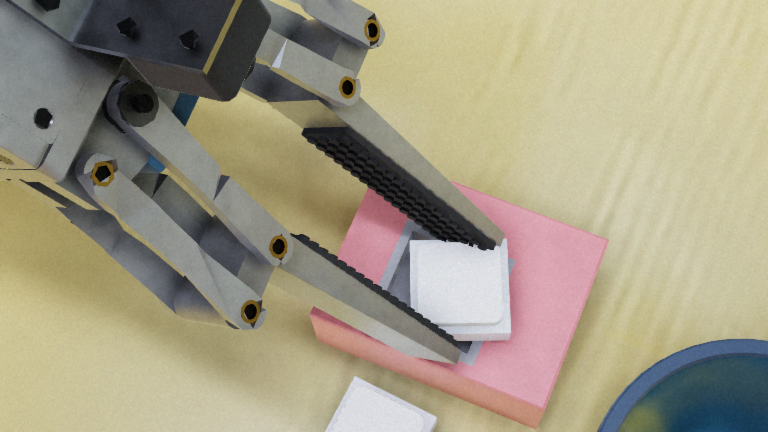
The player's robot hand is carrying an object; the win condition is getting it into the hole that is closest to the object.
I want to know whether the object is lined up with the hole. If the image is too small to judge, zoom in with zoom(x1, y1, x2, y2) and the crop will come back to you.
zoom(340, 102, 670, 432)
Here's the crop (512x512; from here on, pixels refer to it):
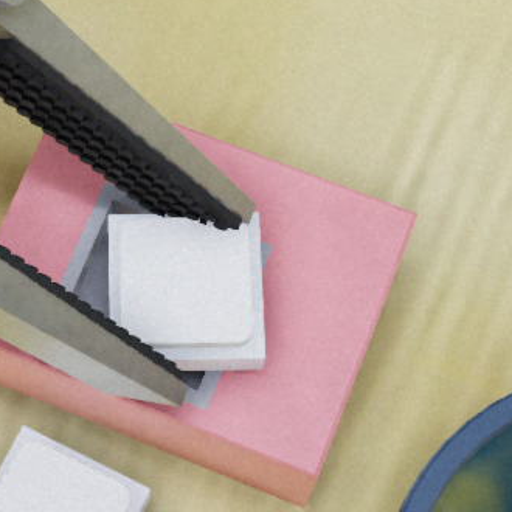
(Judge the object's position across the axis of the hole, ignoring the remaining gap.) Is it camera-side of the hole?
Yes.
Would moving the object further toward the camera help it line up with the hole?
No
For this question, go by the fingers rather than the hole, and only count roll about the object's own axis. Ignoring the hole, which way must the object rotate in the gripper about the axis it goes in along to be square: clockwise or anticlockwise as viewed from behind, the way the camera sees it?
clockwise
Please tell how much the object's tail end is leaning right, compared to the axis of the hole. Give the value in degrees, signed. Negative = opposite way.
0
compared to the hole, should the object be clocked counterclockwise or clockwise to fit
clockwise
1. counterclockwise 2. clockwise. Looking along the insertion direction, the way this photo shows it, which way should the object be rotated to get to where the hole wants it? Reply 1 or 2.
2
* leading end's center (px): (184, 298)
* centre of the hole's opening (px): (154, 293)
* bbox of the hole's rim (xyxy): [53, 199, 253, 390]
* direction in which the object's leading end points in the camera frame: [0.04, 0.34, 0.94]
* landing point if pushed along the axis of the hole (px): (184, 300)
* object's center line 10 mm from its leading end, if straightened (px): (185, 283)
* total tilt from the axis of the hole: 1 degree
